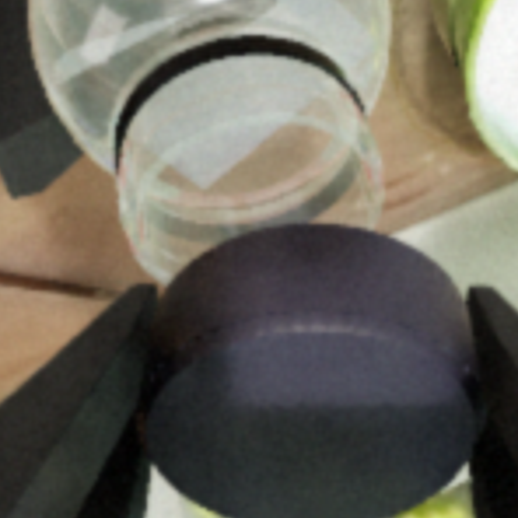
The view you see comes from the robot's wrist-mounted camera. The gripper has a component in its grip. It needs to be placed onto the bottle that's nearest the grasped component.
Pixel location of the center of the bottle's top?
(259, 215)

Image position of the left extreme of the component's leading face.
(156, 356)

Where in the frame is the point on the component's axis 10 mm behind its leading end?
(312, 410)

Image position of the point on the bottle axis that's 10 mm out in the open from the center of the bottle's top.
(271, 268)

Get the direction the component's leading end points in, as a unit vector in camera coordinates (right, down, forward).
[-0.03, -0.57, 0.82]

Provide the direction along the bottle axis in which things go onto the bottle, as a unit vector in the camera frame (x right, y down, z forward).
[-0.23, -0.59, 0.77]

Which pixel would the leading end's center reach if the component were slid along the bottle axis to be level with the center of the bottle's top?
(280, 210)

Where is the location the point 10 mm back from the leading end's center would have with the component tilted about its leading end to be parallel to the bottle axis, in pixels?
(330, 410)

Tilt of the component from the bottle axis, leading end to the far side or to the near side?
Far side

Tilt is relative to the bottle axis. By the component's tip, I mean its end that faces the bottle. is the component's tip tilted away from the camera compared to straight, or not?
yes

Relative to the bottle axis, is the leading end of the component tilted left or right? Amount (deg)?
Right, 11.2°

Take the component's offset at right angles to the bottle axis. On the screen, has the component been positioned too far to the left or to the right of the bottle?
It has been positioned too far to the right.

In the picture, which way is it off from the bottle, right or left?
right
